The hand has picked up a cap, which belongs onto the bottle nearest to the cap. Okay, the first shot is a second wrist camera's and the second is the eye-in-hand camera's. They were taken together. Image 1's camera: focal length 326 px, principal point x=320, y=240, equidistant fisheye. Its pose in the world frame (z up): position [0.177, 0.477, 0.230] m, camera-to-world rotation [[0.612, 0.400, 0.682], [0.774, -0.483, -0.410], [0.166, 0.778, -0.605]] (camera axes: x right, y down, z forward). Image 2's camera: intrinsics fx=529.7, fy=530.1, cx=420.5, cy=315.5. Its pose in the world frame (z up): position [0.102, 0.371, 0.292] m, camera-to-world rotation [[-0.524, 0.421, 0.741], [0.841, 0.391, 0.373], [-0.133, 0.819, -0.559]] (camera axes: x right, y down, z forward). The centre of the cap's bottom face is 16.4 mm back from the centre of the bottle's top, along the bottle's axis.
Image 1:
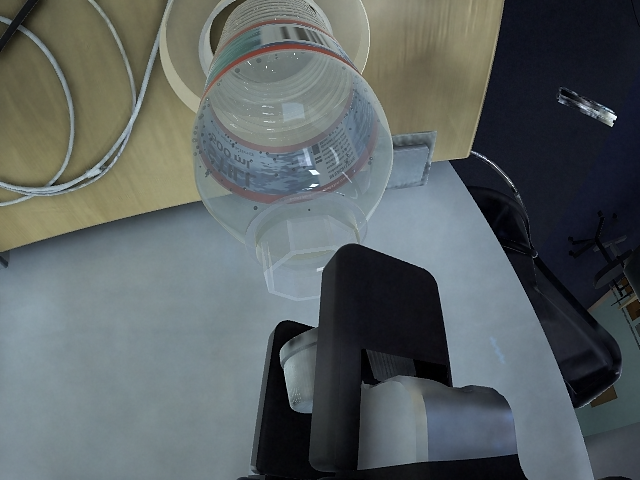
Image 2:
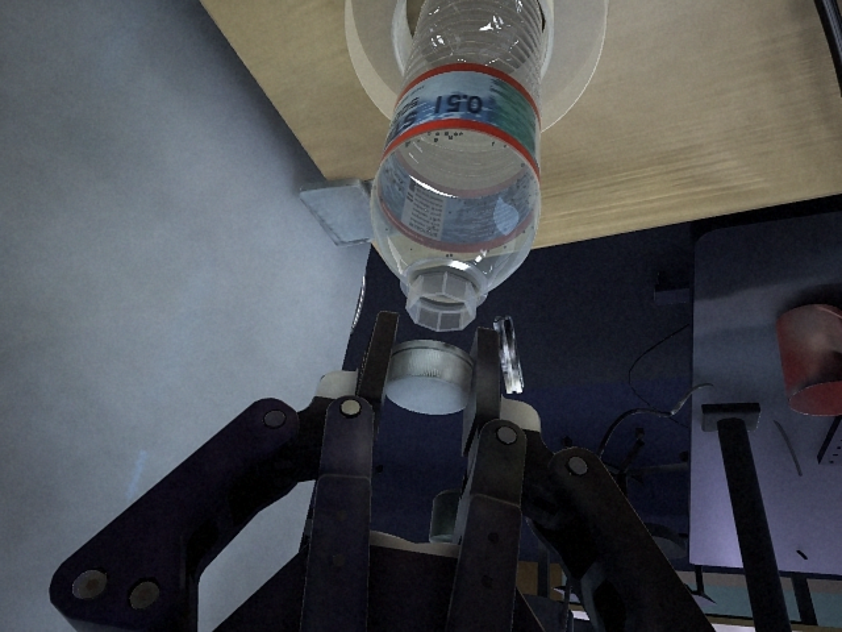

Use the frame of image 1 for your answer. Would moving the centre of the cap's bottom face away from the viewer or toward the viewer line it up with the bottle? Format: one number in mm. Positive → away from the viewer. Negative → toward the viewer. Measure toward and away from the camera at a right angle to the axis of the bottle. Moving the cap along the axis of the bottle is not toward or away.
-3.0
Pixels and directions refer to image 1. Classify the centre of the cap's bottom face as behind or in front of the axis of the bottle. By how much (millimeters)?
Behind, 3.0 mm
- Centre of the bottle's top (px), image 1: x=313, y=276
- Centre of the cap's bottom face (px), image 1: x=347, y=344
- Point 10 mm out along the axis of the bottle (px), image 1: x=321, y=316
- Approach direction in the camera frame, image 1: [-0.17, -0.78, 0.61]
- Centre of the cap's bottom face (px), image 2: x=431, y=363
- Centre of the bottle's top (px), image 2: x=440, y=313
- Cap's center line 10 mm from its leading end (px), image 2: x=427, y=390
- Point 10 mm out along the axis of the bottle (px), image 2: x=436, y=338
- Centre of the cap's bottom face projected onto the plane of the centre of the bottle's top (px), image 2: x=437, y=321
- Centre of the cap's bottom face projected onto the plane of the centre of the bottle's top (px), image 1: x=332, y=279
